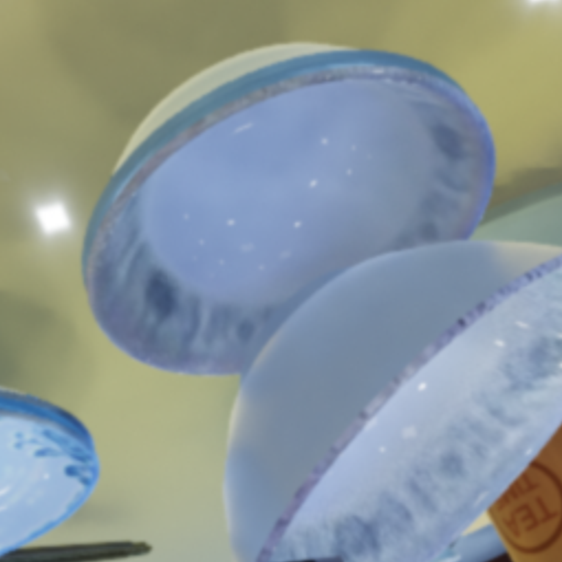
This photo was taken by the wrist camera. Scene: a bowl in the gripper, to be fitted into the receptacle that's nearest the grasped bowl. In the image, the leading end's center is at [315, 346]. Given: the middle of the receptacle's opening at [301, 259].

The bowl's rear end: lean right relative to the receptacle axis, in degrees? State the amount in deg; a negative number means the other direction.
+19
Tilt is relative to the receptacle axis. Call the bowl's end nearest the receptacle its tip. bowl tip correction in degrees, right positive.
19
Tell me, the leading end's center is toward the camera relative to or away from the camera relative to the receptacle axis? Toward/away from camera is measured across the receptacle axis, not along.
Away
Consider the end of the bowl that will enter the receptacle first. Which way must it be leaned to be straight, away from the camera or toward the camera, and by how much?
Toward the camera, 4°
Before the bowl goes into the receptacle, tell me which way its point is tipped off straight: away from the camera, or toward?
Away
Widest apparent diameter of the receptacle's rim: 419 px
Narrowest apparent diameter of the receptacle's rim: 249 px
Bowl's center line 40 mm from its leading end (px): [427, 449]
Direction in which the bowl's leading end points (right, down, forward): [-0.58, -0.59, 0.56]
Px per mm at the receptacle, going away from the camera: 2.1
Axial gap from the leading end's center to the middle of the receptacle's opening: 23.3 mm
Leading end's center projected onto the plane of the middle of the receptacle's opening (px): [284, 280]
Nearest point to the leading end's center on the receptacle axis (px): [334, 325]
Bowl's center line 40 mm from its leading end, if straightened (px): [380, 484]
